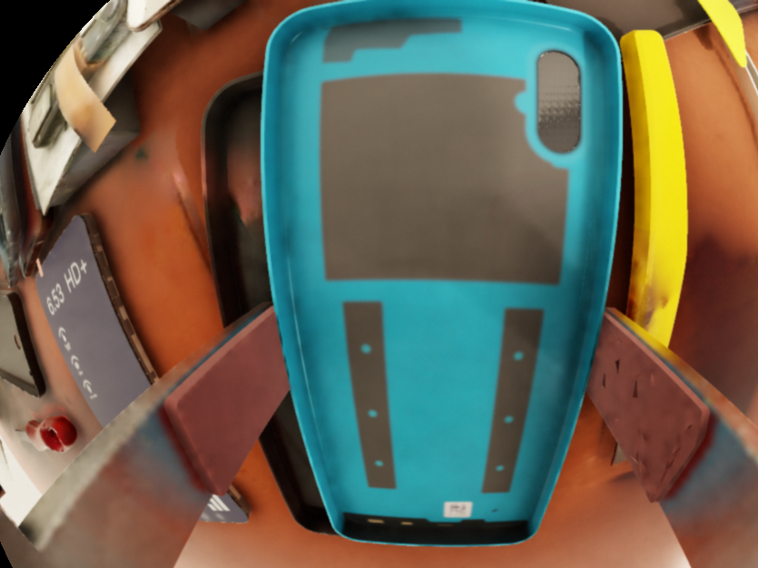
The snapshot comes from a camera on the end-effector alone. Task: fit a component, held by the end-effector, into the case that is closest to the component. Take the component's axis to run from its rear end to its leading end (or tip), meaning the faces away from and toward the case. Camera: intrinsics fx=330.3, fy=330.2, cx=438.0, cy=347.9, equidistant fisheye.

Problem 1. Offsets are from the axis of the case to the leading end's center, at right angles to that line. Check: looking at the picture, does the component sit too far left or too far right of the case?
Too far right

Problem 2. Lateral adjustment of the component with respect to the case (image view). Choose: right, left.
Left

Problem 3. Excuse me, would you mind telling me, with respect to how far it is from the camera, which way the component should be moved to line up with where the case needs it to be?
Farther from the camera
